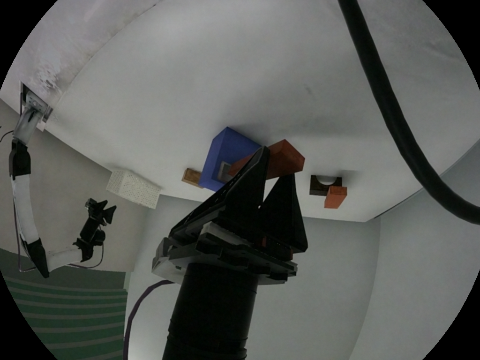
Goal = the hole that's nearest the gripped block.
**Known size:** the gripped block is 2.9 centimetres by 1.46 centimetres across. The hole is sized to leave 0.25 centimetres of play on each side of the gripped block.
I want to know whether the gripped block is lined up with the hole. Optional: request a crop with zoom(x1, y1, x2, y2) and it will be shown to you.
zoom(210, 100, 330, 220)
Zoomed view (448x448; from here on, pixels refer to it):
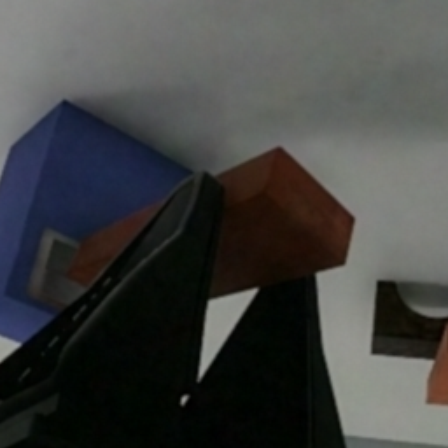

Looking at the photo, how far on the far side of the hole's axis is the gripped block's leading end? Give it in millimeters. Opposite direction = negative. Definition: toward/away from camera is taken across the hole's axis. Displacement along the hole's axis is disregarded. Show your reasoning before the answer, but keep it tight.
Leading end at [107, 280], hole at [90, 284]
Gap along the axis ≈ 4.9 mm
Pushed straight in, it lands at [99, 283]
Its miss has a component of 9.5 px further from the camera
Scale that way ≈ 2.52 px/mm
Offset = 9.5 / 2.52 = 3.8 mm
Answer: +3.8

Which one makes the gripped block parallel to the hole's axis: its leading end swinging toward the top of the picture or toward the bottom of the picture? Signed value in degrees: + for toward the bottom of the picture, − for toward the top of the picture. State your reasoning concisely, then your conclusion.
Leading end at [107, 280]
50 mm back along its center line: [206, 244]
If it were straight, that would be at [206, 242]
The difference has a component of 1.7 px toward the bottom of the picture
At about 3.74 px/mm, that's 1.7 / 3.74 = 0.5 mm
Its back end leans asin(0.5 / 50) = 1° that way, so its leading end points toward the top of the picture
Answer: +1

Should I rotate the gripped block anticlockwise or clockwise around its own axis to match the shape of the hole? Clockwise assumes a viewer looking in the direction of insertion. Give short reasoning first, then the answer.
Across its leading end, its midline runs from [72, 256] to [140, 302]
Matched to the hole, that would run from [70, 263] to [142, 295]
So it's rolled about 10° clockwise
Answer: Anticlockwise

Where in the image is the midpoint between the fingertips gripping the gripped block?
[218, 244]

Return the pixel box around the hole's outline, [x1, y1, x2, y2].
[38, 237, 137, 329]

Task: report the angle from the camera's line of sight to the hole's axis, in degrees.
33°

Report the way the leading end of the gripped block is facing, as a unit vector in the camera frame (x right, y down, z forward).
[-0.54, 0.17, 0.83]

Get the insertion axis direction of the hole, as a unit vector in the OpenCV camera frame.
[-0.53, 0.18, 0.83]

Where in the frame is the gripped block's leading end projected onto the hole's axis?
[97, 281]

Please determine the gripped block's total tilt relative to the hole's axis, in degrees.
1°
